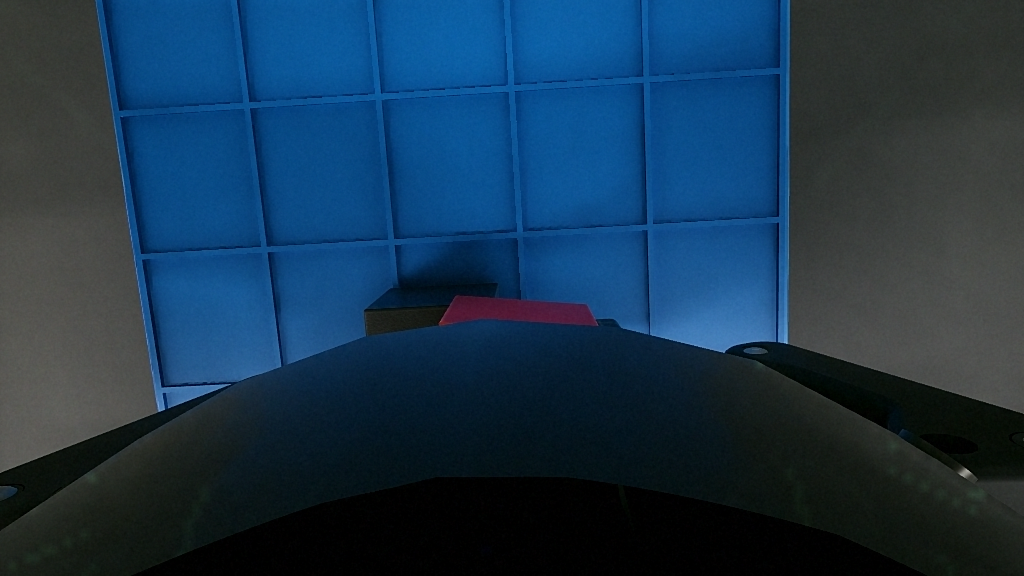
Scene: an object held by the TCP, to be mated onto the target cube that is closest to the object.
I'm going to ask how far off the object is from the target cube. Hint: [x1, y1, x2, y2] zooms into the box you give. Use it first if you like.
[310, 26, 860, 576]
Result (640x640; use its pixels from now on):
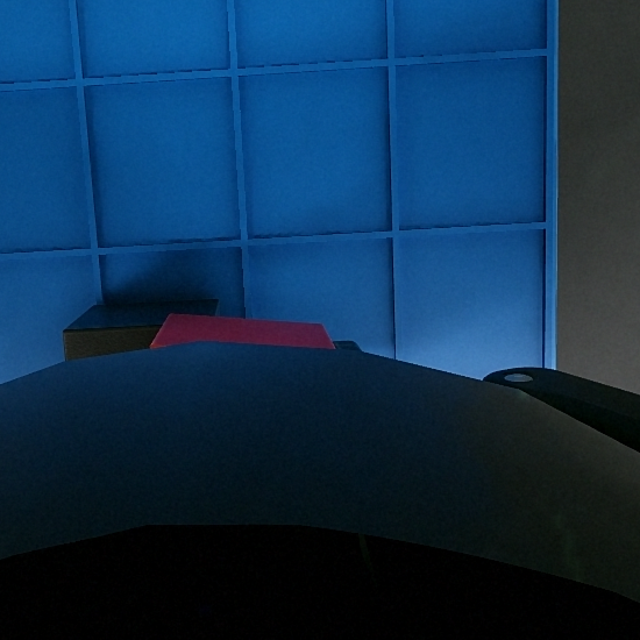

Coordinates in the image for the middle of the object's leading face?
(240, 393)

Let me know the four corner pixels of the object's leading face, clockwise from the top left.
(169, 312), (323, 323), (310, 470), (161, 460)

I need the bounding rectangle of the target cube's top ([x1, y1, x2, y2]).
[60, 321, 222, 474]

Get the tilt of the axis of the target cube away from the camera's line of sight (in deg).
18

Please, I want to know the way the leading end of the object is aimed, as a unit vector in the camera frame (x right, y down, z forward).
[0.02, -0.15, 0.99]

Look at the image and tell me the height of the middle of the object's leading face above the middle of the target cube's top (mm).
3

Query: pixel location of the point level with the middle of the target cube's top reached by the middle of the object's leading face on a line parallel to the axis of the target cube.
(241, 389)

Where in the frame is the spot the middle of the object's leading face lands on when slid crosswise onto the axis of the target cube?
(141, 403)

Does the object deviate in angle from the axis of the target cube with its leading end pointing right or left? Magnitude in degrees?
0°

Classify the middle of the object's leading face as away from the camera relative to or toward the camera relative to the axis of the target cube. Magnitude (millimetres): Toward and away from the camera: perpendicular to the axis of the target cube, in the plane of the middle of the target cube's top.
8 mm toward

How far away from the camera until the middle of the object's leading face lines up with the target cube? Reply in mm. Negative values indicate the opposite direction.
8

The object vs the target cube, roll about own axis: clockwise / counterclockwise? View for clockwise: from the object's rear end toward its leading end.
clockwise

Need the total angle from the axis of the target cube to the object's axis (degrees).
1
